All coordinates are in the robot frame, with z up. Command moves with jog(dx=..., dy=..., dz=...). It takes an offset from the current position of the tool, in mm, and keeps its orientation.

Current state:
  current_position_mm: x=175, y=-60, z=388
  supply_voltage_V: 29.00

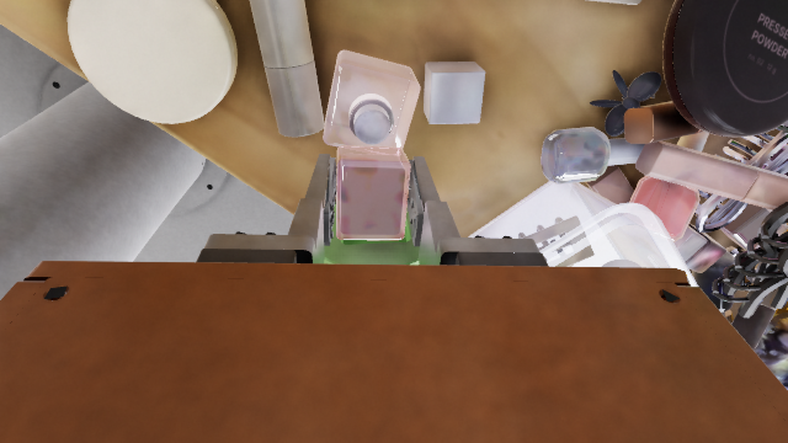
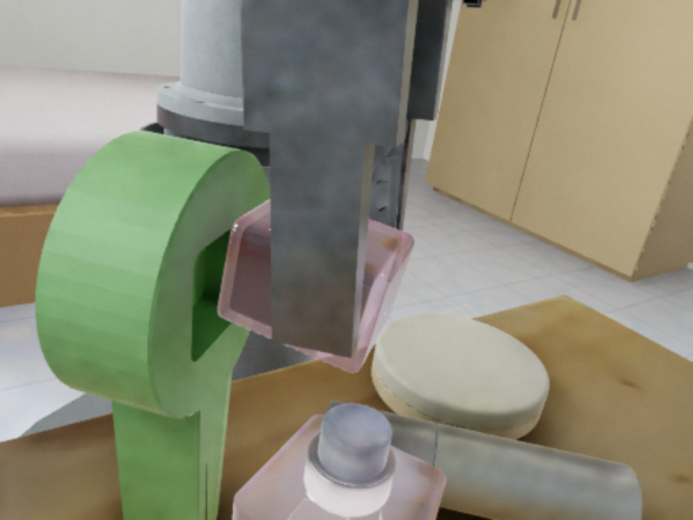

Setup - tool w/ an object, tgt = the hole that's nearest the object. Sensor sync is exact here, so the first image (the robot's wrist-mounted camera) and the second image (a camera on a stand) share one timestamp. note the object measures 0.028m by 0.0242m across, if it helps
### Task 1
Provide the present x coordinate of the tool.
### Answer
175
